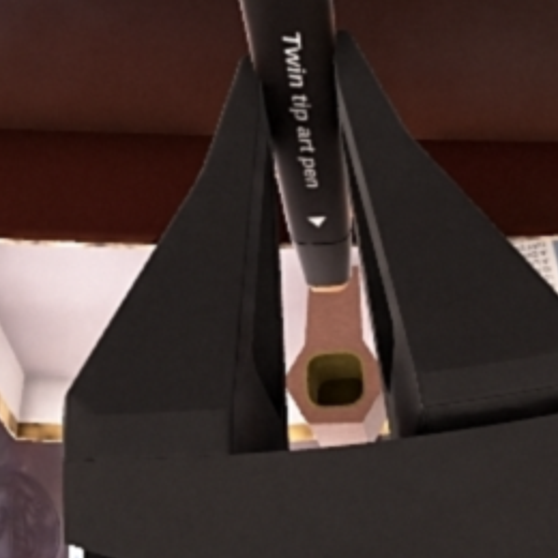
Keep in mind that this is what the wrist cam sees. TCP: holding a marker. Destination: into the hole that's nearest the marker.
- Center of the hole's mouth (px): [334, 379]
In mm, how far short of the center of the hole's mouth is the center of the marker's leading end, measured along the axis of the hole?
Unclear at this size: roughly 70 to 100 mm. A closer look would settle it.
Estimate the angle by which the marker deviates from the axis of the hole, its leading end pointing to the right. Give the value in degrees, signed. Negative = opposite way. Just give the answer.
-2.6
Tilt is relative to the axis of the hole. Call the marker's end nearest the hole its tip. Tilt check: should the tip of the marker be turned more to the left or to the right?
right
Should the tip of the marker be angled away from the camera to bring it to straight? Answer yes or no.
yes
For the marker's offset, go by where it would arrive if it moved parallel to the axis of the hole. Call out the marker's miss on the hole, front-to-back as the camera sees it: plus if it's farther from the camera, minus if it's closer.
+1 mm
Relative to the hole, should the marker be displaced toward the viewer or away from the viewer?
Toward the viewer
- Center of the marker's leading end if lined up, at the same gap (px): [303, 286]
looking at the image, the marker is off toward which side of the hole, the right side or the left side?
the right side
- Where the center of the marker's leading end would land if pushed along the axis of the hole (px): [352, 370]
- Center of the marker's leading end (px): [328, 274]
